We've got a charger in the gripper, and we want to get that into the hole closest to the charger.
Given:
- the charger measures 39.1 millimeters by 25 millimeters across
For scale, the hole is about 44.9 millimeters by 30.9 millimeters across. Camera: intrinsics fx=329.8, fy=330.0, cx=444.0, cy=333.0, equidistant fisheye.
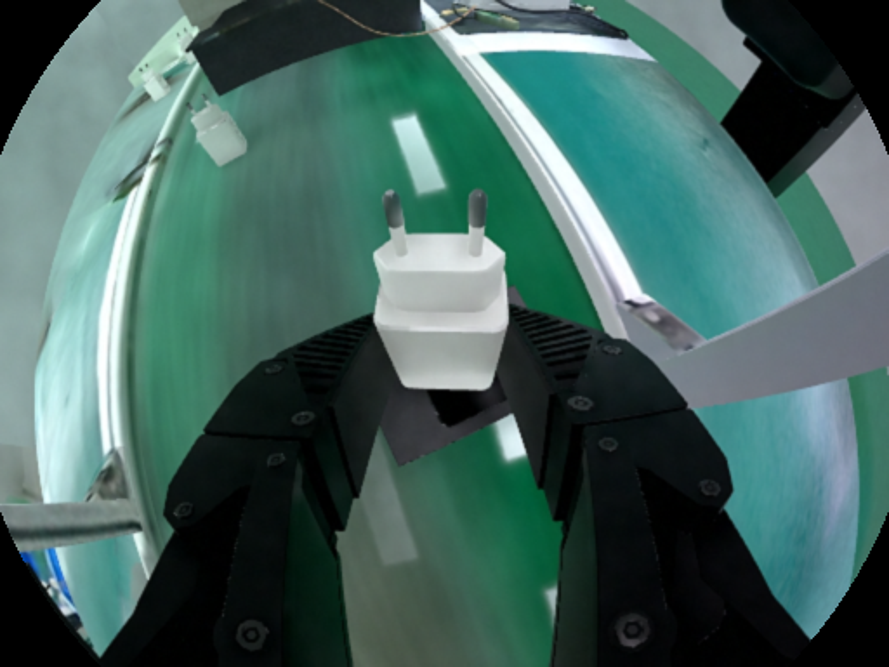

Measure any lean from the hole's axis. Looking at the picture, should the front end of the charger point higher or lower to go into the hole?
higher
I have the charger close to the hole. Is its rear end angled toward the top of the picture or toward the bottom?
Top
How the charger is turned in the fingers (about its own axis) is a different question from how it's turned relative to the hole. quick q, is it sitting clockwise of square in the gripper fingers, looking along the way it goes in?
yes
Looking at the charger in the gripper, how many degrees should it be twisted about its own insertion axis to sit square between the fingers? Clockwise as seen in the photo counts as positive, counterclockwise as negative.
-5°
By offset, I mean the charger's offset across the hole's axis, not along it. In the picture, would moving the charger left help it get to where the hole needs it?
No
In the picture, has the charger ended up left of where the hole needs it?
Yes
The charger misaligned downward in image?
No
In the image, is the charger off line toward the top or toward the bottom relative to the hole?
Toward the top
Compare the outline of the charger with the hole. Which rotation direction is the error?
Clockwise
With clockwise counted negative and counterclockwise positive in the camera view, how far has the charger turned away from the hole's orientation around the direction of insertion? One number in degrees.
-28°
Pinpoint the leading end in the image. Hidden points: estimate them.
(447, 362)
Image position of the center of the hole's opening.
(472, 381)
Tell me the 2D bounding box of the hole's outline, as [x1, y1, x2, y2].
[416, 333, 527, 430]
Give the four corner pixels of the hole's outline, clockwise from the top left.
(416, 372), (498, 333), (527, 389), (443, 430)
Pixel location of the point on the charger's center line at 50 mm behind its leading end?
(441, 296)
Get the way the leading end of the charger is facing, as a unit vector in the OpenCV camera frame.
[0.04, 0.47, 0.88]
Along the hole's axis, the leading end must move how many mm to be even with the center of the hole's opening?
Hard to tell when looking along the axis: probably 4 to 21 mm. A side view would help.
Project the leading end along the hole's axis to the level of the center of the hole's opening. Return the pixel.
(447, 369)
